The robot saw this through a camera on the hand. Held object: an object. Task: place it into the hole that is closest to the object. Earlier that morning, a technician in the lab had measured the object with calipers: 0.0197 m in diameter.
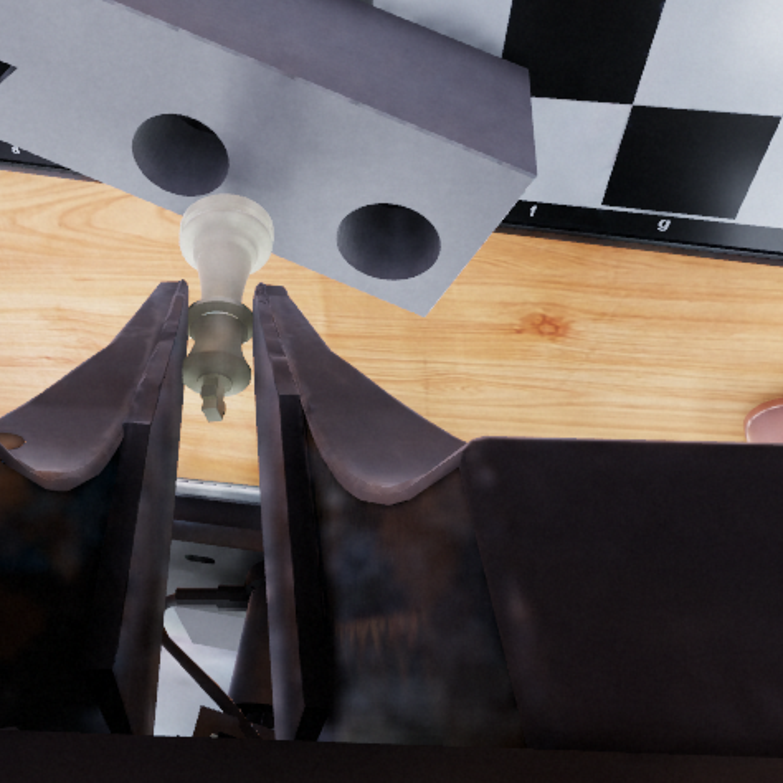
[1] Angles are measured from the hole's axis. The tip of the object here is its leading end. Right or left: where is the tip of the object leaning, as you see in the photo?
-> left
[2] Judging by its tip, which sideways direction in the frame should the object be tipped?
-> Right
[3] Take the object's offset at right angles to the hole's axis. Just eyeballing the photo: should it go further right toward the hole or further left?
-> It should go further left.
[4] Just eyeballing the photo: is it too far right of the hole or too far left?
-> It's too far right.
